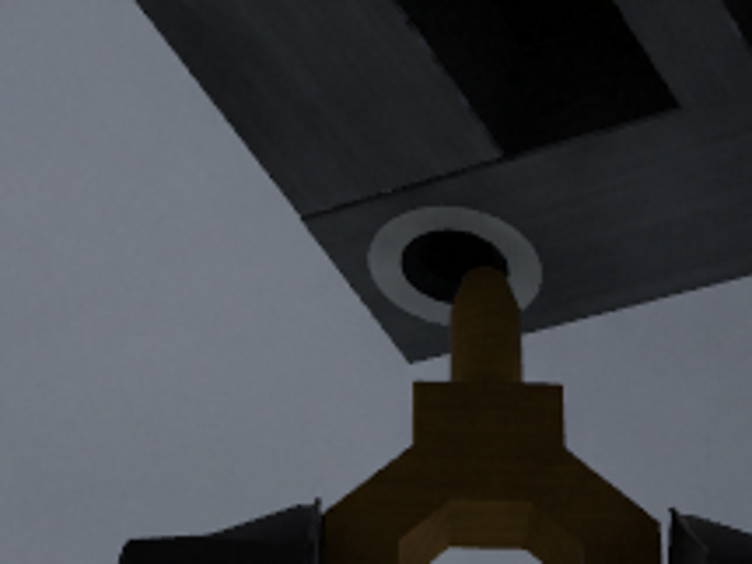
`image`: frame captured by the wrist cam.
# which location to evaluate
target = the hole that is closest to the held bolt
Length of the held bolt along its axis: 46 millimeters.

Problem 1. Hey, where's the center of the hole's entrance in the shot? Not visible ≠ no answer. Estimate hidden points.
x=454, y=267

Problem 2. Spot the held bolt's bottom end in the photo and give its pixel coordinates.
x=484, y=279

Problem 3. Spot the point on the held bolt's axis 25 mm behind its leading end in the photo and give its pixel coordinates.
x=488, y=519

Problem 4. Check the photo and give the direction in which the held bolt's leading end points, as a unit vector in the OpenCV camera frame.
[0.03, -0.63, 0.77]

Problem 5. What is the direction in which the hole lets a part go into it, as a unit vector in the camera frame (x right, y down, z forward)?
[0.15, -0.63, 0.76]

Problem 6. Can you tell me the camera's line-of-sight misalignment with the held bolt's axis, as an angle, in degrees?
47.6°

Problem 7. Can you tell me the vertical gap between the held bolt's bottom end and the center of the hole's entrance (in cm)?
0.34 cm

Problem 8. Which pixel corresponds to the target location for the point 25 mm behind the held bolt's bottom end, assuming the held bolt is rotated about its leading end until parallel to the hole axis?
x=450, y=518

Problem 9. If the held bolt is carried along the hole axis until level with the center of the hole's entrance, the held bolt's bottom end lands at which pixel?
x=489, y=249

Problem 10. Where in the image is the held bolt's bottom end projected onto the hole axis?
x=450, y=297

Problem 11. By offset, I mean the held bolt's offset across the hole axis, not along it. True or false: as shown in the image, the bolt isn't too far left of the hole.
True

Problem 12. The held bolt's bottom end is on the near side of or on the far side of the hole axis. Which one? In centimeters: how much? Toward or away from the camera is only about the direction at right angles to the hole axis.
near side, 0.29 cm

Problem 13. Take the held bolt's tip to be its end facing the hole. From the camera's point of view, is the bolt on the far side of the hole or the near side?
The near side

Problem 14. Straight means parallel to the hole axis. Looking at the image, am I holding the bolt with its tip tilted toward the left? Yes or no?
Yes

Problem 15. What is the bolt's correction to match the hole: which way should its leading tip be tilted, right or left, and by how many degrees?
Right, 6.8 degrees

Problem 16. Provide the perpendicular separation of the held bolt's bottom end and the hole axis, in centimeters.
0.40 cm
